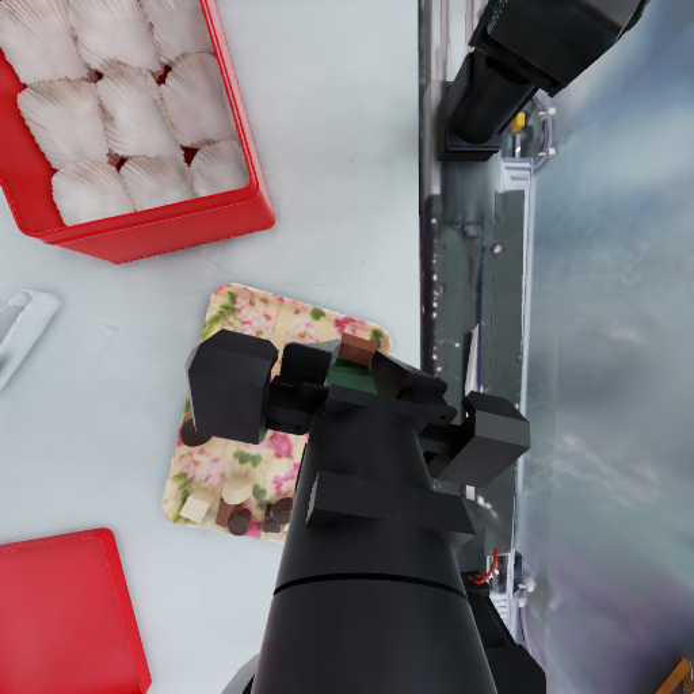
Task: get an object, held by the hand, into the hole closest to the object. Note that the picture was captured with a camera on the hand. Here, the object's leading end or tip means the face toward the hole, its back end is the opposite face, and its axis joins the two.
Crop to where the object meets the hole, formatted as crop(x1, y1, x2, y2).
crop(290, 300, 430, 440)
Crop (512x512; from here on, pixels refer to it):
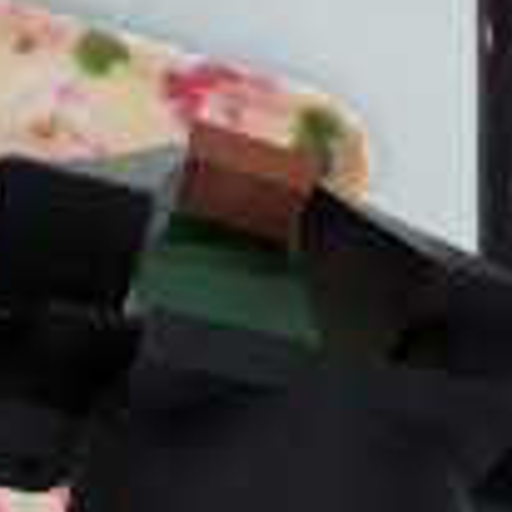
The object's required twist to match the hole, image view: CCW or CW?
CCW
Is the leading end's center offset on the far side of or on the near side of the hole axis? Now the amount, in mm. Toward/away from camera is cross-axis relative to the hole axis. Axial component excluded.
Unclear from this view: somewhere between 5.0 mm to the near side and 7.0 mm to the far side. I'd look again from closer, or from another side.
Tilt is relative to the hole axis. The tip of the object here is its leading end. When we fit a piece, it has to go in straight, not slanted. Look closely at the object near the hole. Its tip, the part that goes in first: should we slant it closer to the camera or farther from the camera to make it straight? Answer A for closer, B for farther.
A
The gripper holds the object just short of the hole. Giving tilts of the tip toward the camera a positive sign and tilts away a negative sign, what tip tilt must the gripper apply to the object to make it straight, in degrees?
+9°
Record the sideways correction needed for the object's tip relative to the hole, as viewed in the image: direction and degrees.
Right, 8°
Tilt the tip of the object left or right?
Right
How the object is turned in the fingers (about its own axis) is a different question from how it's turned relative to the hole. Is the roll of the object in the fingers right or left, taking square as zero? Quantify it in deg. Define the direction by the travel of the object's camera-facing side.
left, 7°
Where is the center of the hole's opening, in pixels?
(227, 232)
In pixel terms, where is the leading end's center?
(230, 212)
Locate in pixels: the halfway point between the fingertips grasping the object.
(251, 175)
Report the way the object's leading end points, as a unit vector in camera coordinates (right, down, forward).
[-0.26, 0.77, 0.58]
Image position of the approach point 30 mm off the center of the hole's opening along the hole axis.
(244, 135)
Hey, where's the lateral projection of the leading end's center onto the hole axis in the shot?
(231, 211)
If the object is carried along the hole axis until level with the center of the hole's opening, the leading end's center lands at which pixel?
(227, 233)
